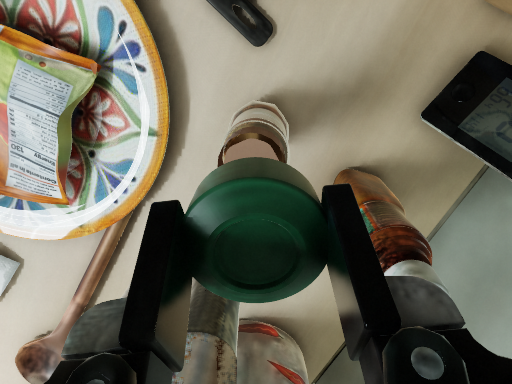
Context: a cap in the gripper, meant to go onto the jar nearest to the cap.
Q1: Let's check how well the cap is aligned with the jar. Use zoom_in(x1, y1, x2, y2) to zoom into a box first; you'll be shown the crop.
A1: zoom_in(180, 100, 400, 320)
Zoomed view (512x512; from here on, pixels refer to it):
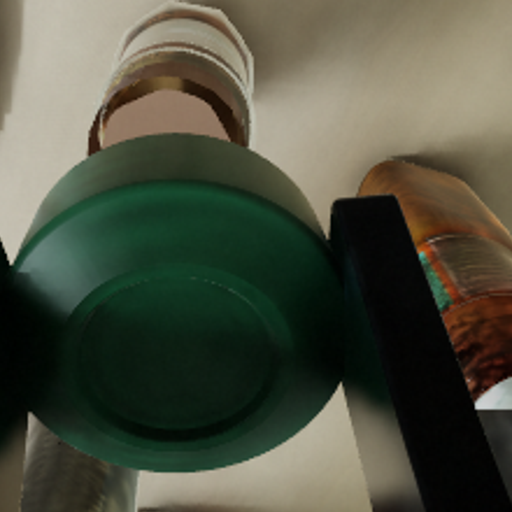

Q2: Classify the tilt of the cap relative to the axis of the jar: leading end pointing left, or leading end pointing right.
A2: left

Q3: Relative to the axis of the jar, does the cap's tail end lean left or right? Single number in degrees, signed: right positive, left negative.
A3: 4

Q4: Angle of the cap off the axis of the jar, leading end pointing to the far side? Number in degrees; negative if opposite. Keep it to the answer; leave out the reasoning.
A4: -4

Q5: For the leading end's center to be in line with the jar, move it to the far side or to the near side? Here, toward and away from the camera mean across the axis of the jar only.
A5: far side
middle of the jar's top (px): (165, 156)
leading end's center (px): (175, 272)
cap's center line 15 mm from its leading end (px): (175, 340)
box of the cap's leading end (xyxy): [25, 131, 325, 388]
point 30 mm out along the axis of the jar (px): (154, 206)
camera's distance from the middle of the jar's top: 16.2 cm
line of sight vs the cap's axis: 32 deg
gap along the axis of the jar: 66.2 mm
